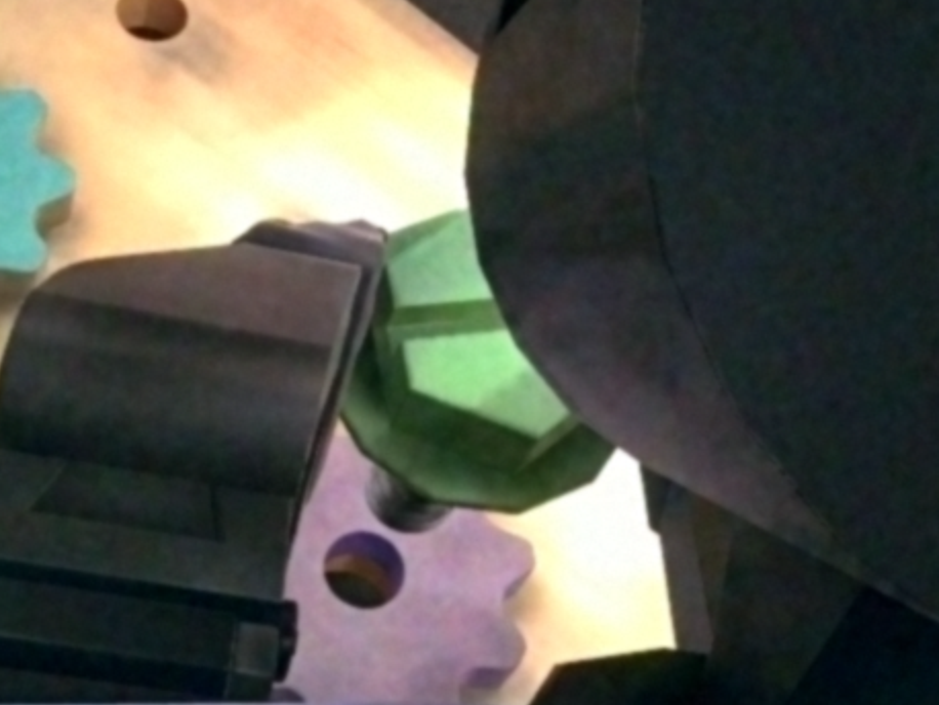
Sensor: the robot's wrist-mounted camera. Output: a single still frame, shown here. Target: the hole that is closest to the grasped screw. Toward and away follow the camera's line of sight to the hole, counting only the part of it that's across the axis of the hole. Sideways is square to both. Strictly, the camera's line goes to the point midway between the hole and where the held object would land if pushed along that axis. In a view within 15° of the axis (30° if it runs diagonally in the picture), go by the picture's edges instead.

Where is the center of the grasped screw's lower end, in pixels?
(404, 493)
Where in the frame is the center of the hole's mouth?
(364, 569)
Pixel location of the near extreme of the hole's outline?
(346, 603)
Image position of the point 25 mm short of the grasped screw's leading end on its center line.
(442, 425)
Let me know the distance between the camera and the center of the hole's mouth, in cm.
27.4 cm
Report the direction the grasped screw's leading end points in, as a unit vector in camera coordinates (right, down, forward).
[-0.24, 0.44, 0.86]
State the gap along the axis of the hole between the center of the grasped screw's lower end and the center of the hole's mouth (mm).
34.8
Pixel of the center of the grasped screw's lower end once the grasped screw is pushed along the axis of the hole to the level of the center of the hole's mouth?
(352, 593)
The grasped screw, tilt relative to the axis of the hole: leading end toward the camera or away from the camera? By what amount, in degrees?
6° away
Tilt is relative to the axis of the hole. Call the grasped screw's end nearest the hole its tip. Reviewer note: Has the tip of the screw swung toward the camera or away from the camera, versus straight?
The tip has swung 6° away from the camera.
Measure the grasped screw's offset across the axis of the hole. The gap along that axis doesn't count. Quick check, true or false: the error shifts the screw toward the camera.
True
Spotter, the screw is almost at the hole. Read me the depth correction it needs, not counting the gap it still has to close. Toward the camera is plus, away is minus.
-4.2 mm
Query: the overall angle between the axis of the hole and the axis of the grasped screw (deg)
6
